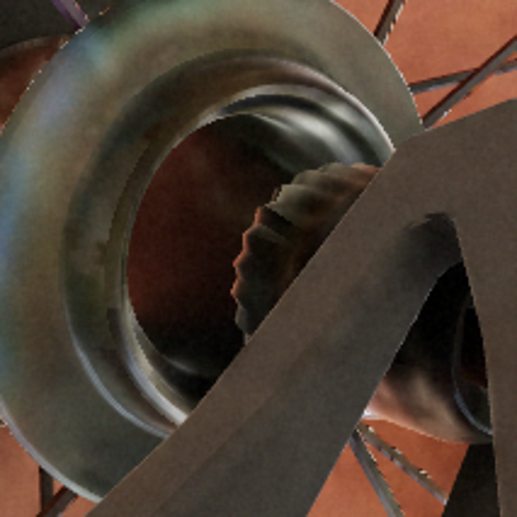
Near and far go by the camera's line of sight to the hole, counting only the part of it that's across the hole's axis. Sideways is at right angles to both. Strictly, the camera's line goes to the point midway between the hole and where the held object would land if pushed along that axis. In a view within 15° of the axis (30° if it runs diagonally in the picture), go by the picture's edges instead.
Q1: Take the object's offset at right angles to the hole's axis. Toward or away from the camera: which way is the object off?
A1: Away from the camera
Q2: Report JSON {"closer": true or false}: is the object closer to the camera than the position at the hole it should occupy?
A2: {"closer": false}
